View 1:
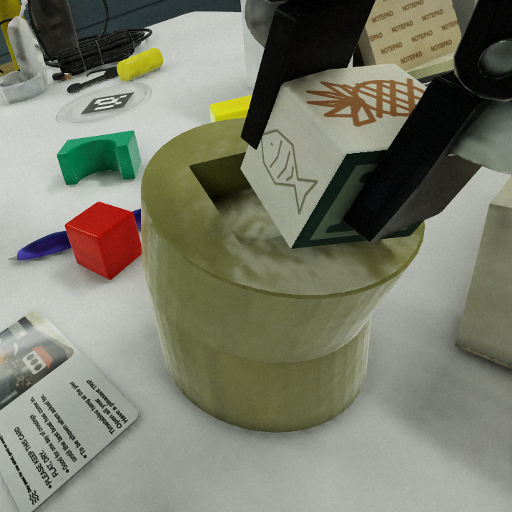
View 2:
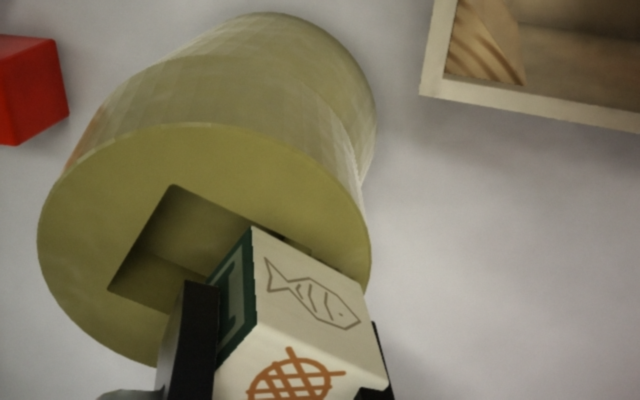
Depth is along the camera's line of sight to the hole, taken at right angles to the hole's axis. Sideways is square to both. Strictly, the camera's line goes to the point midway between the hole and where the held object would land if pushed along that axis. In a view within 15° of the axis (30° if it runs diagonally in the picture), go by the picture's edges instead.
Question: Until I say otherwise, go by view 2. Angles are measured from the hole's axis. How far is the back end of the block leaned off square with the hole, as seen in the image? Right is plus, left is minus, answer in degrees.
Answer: 4°
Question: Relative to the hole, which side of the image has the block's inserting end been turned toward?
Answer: Left
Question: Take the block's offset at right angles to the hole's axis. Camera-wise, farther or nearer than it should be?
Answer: Farther
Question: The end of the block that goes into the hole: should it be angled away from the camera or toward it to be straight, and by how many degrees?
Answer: Toward the camera, 4°
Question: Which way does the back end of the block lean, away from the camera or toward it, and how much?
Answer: Toward the camera, 4 degrees.
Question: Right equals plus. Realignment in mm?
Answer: -14 mm
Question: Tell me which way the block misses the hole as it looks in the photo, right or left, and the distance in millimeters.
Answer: Right, 14 millimeters
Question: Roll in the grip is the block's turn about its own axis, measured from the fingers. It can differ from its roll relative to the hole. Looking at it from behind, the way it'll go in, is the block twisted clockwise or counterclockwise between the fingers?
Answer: clockwise
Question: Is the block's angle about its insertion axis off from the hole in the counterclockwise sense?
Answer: No.
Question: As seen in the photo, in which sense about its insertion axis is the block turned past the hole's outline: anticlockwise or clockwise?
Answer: clockwise
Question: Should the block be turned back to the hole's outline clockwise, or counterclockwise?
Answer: counterclockwise
